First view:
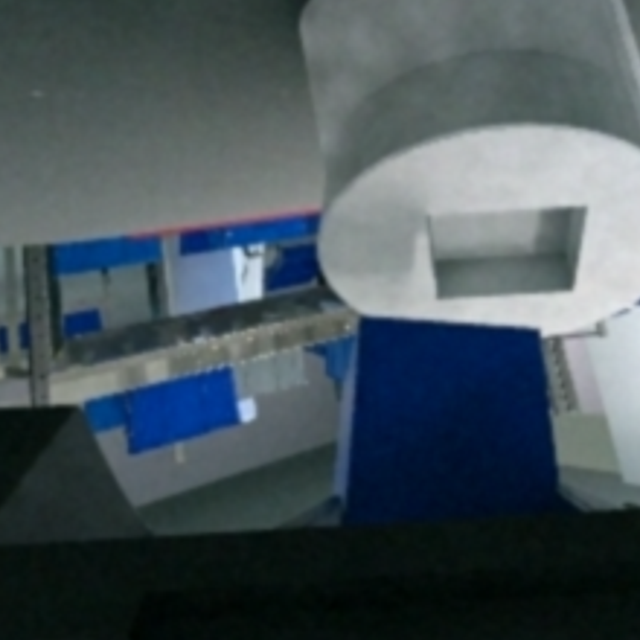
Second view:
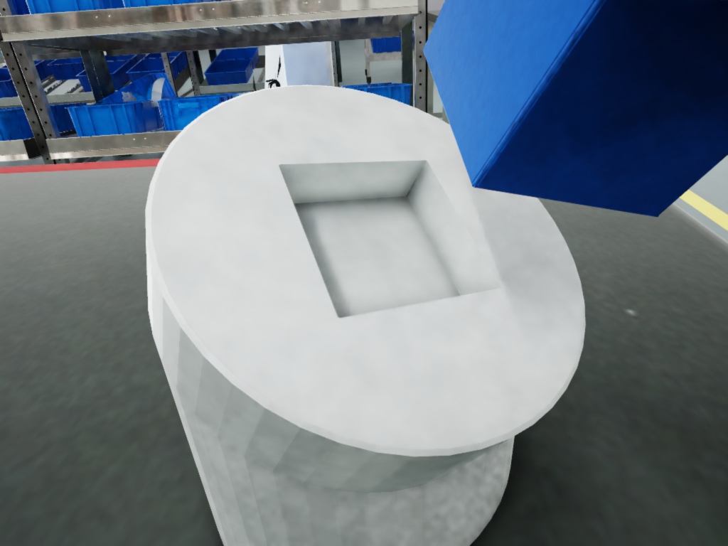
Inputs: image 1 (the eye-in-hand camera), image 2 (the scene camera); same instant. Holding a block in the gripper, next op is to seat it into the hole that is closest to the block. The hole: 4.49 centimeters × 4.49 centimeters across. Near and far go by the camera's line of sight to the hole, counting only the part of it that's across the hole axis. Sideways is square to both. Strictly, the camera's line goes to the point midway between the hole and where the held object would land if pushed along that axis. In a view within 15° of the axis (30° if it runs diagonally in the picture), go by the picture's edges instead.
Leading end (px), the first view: (435, 362)
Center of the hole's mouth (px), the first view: (505, 256)
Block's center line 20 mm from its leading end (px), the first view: (436, 442)
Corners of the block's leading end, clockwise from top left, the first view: (360, 314), (541, 327), (495, 400), (342, 392)
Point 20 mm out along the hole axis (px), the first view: (512, 316)
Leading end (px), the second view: (534, 129)
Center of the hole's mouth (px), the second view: (389, 226)
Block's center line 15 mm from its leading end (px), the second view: (578, 67)
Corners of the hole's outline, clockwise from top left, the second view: (278, 164), (426, 160), (501, 287), (338, 318)
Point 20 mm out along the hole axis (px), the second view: (421, 167)
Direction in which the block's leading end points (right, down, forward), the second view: [-0.32, 0.58, 0.75]
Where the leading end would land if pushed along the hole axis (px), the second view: (463, 227)
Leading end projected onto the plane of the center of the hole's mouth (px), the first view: (433, 255)
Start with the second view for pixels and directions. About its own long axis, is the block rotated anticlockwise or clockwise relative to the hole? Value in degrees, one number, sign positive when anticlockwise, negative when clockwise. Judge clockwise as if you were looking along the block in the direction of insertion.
-14
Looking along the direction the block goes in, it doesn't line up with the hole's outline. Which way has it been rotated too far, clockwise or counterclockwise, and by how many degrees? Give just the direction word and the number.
clockwise 14
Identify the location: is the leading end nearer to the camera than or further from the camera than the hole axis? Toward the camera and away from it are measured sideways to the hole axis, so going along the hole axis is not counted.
Further
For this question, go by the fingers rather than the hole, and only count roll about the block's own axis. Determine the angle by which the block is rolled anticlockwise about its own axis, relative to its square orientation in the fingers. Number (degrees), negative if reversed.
-12
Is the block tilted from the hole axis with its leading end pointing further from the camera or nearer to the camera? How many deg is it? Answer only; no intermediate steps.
Nearer, 1°
